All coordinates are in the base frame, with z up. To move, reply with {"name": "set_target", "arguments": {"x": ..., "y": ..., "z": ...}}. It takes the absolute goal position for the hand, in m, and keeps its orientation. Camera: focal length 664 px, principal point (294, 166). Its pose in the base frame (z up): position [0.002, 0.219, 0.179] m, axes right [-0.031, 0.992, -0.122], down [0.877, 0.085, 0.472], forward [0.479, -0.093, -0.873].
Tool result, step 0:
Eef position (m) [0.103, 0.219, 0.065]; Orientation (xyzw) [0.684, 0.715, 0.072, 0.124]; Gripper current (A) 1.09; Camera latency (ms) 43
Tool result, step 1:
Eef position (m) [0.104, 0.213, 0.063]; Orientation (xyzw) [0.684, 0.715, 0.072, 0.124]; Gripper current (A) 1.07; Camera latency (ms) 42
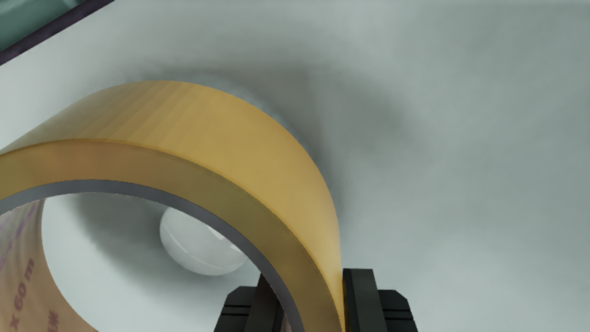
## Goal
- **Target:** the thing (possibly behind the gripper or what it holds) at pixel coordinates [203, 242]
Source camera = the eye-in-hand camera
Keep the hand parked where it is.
{"name": "set_target", "arguments": {"x": 0.104, "y": 0.213, "z": 0.063}}
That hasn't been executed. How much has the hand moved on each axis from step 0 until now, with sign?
[0.001, -0.006, -0.002]
